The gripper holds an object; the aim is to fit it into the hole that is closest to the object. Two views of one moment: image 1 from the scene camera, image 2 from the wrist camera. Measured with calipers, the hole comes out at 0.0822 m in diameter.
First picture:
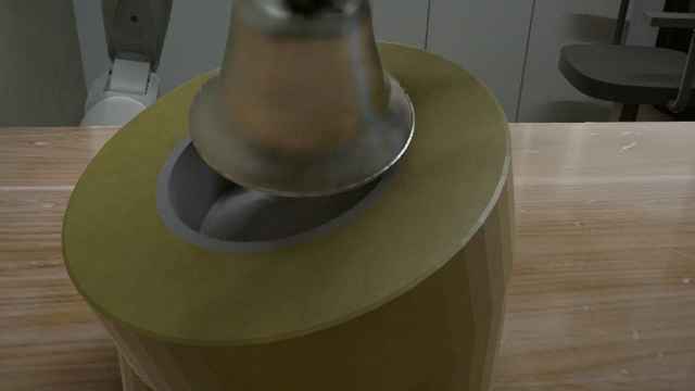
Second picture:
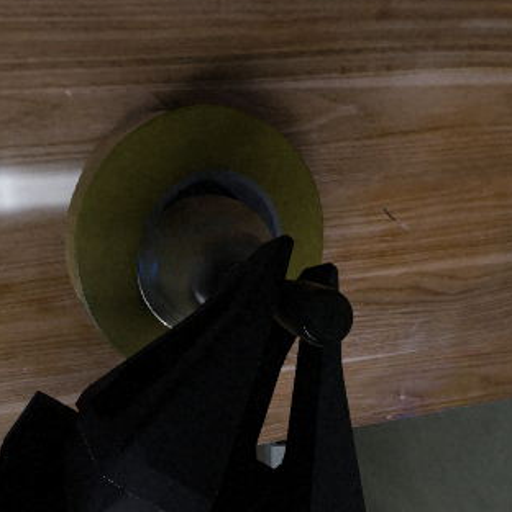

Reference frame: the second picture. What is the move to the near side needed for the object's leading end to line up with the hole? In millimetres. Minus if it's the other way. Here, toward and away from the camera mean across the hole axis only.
-7.3
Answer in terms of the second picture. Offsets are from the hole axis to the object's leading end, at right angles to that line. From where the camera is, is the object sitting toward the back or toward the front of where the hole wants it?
front
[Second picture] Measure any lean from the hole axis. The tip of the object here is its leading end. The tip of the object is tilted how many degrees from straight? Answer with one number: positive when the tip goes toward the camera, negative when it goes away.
-15°
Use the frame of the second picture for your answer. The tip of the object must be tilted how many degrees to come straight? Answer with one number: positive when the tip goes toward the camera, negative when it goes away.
+15°
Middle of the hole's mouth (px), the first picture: x=279, y=157
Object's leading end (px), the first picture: x=302, y=116
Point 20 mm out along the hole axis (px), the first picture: x=264, y=111
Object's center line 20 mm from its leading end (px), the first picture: x=302, y=70
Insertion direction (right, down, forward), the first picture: [0.20, 0.73, 0.65]
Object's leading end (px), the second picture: x=209, y=266
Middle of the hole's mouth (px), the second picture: x=218, y=249
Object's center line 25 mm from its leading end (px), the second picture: x=220, y=271
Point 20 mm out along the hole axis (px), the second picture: x=235, y=255
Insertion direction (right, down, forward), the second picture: [-0.43, -0.16, 0.89]
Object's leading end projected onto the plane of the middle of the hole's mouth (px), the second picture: x=201, y=263
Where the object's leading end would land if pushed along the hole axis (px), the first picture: x=309, y=139
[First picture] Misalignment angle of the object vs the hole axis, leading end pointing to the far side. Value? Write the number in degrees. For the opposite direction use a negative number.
9
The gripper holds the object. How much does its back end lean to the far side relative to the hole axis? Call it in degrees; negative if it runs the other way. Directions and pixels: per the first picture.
-9
